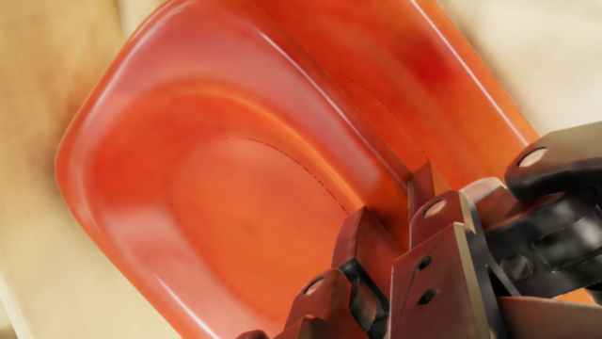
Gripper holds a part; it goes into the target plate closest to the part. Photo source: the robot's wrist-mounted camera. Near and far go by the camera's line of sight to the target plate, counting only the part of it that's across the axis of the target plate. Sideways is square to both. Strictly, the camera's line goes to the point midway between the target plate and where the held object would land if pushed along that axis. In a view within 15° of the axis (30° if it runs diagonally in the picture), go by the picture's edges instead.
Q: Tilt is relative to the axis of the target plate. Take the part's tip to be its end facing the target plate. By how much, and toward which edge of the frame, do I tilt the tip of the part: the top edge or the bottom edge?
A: 4° toward the bottom edge

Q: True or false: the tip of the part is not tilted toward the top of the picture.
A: False

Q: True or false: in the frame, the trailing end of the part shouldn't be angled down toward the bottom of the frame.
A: True

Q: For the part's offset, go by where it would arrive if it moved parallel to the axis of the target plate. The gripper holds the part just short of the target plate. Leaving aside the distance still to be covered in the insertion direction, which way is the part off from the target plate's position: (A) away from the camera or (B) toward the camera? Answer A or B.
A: A

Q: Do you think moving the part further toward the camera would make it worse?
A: No

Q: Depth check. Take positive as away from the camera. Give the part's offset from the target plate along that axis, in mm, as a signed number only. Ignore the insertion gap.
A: +10
